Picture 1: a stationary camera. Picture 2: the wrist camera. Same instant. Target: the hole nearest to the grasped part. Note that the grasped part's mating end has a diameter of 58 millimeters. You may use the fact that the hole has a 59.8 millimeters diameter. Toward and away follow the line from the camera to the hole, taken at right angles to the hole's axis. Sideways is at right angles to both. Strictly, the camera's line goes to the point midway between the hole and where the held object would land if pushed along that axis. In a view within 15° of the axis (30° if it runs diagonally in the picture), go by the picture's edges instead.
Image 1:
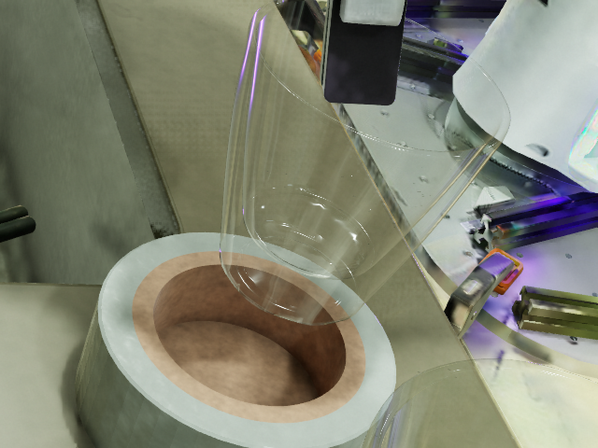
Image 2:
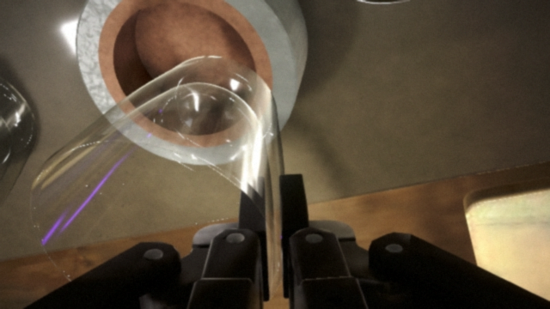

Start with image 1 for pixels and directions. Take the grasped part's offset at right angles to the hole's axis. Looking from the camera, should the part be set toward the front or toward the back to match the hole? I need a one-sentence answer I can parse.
It should be set toward the front.

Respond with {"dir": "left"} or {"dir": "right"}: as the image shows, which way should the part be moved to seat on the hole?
{"dir": "left"}

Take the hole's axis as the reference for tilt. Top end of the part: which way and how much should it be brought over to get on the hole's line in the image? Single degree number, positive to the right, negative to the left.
-2°

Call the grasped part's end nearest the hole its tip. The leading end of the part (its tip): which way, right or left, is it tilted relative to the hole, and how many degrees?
Left, 2°

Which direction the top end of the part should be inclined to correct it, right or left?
It should be inclined to the left.
